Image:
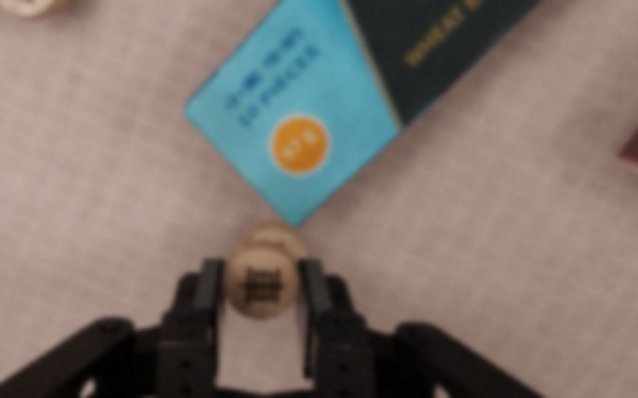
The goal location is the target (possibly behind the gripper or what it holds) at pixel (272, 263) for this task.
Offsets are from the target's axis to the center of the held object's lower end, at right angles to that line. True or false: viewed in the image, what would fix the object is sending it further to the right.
True
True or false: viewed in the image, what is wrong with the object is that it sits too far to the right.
False
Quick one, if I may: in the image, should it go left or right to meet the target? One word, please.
right
